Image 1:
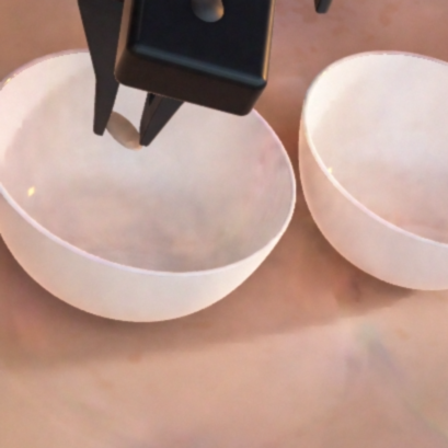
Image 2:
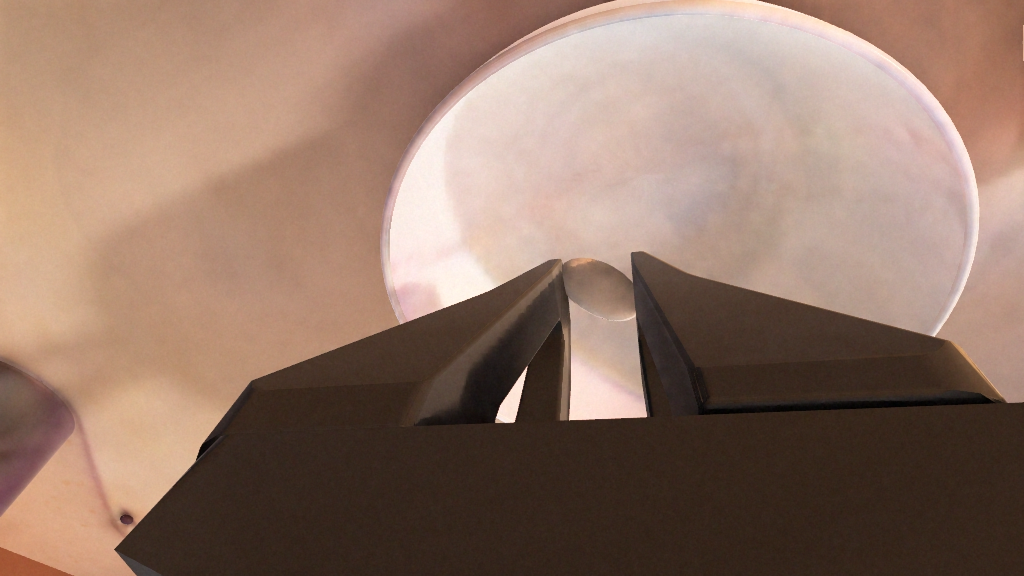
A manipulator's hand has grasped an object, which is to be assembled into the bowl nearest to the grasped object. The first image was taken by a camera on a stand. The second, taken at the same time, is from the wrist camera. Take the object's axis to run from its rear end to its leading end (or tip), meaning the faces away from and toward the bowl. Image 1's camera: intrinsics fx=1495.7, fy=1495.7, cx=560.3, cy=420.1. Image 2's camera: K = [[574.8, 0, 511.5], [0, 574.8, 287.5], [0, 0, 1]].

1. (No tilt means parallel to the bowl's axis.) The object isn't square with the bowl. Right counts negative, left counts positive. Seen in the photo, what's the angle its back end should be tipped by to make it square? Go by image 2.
6.6°

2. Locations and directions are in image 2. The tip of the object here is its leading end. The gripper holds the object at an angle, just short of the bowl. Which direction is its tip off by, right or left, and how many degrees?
Left, 6.6 degrees

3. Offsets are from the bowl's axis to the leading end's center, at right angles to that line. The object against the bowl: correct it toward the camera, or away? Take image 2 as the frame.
away

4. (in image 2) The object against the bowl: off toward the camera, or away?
toward the camera

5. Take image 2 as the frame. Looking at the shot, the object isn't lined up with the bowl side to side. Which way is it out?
Left

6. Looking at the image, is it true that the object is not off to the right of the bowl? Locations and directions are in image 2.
Yes
